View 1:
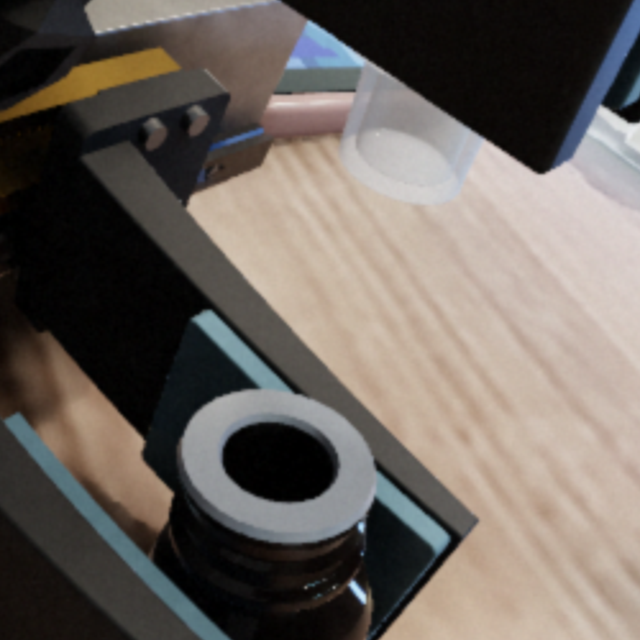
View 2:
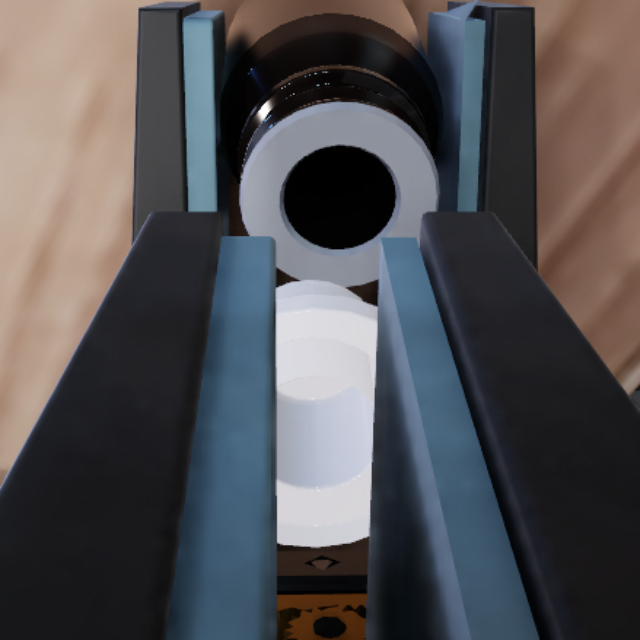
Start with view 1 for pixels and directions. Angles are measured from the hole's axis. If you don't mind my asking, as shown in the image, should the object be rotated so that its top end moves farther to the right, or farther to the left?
Its top end should move 4° farther to the left.
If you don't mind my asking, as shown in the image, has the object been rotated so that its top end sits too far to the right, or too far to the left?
Its top end sits 4° too far to the right.
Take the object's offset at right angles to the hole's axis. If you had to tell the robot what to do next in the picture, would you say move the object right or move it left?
I'd say move it left.
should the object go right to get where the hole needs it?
no
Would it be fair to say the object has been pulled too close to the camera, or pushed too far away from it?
pushed
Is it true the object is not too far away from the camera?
No
